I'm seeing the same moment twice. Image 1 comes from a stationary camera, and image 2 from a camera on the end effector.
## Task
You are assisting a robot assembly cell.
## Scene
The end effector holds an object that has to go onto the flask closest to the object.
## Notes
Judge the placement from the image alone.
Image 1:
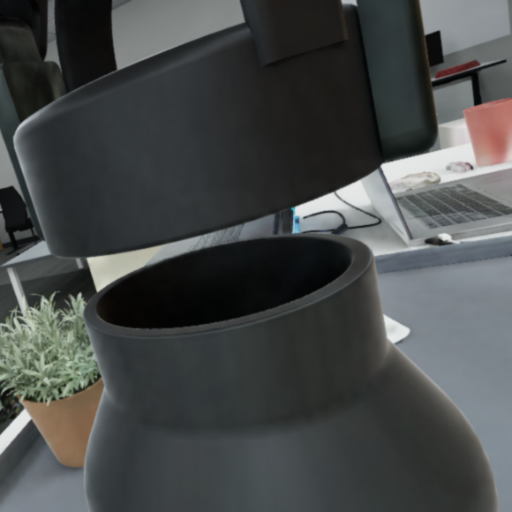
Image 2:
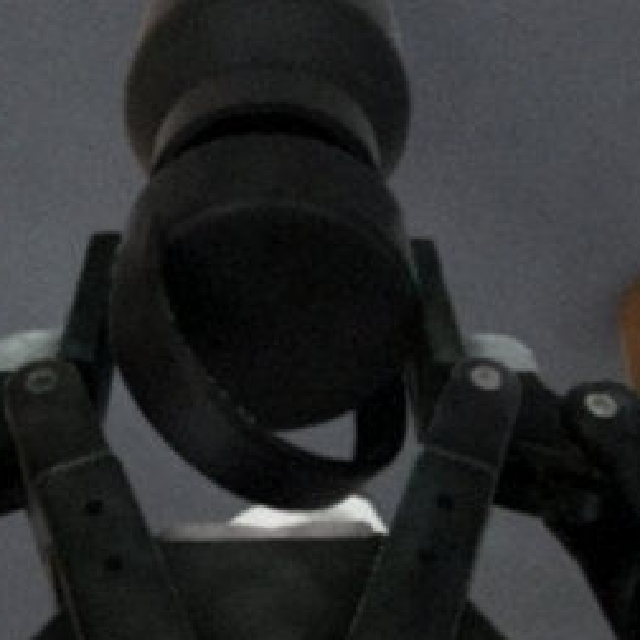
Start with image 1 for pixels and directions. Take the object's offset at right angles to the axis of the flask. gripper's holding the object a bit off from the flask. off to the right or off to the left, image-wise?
to the right

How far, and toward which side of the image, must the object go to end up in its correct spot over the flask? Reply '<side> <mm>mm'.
left 0.7mm

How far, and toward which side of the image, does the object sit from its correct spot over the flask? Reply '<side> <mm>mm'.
right 0.7mm

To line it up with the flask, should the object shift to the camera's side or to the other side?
the camera's side

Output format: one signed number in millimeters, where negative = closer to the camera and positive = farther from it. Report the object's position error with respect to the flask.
3.4

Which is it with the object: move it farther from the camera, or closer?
Move it closer to the camera, 3.4 mm.
